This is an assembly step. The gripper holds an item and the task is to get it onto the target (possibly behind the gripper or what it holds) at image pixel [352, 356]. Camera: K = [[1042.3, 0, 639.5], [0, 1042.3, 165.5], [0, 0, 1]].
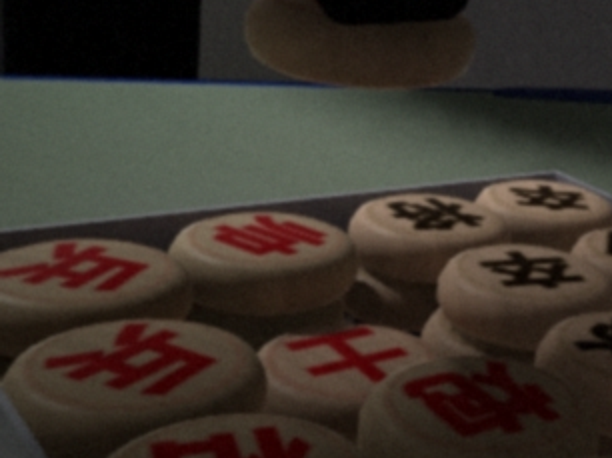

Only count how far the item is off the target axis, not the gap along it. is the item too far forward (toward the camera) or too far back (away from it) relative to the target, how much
too far forward, 2.3 mm

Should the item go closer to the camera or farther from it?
Farther

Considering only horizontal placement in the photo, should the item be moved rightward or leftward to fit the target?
It should be moved rightward.

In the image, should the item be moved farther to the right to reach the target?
Yes

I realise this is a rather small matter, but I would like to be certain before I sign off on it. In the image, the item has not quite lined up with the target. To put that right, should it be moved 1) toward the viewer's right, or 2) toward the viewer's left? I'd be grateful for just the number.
1
